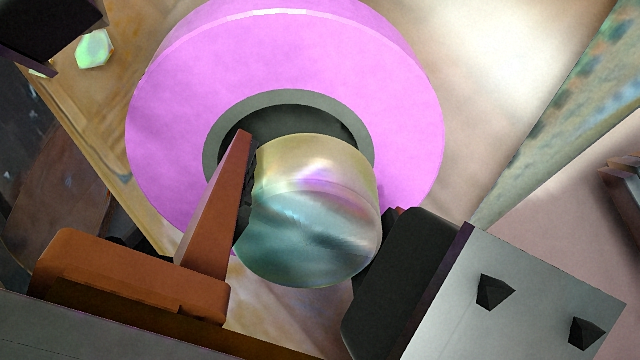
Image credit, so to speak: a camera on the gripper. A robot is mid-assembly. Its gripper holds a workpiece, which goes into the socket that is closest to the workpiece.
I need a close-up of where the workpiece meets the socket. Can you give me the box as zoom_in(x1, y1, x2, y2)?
zoom_in(120, 20, 430, 330)
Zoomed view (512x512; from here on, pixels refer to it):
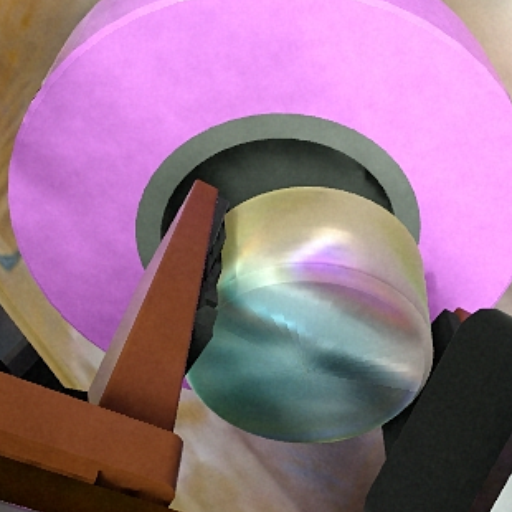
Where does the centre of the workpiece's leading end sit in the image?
[308, 285]
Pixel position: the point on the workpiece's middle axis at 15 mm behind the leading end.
[306, 339]
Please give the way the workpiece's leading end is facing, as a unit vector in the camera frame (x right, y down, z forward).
[0.01, -0.65, 0.76]
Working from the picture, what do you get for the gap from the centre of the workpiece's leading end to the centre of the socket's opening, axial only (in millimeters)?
8.1 mm
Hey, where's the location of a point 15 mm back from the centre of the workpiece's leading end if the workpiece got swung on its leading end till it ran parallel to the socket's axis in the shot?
[311, 340]
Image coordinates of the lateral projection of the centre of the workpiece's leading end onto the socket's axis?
[279, 269]
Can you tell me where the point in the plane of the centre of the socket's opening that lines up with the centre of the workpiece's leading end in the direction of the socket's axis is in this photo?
[307, 259]
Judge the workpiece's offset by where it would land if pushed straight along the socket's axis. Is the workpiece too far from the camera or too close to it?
Too far from the camera, by 4.5 mm.
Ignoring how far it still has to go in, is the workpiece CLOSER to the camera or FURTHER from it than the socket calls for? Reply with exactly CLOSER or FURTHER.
FURTHER
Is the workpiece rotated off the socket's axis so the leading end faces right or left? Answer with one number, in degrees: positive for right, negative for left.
4
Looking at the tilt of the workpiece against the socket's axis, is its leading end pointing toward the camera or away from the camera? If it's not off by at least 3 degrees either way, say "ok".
ok
